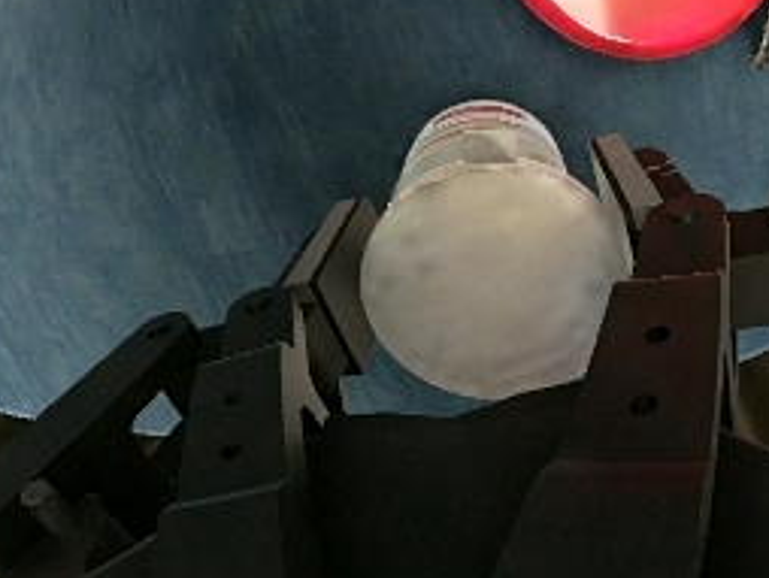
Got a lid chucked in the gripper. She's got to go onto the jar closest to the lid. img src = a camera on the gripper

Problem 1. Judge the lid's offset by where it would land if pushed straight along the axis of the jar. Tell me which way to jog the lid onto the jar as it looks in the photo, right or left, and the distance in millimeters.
Left, 2.8 millimeters
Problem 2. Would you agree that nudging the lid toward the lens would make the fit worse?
Yes
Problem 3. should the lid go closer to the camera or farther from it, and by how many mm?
farther from the camera, 1.7 mm
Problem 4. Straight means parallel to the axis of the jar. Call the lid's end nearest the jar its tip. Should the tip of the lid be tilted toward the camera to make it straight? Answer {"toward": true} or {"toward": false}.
{"toward": true}
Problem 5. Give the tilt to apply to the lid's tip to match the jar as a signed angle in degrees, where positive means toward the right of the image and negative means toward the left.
-3°
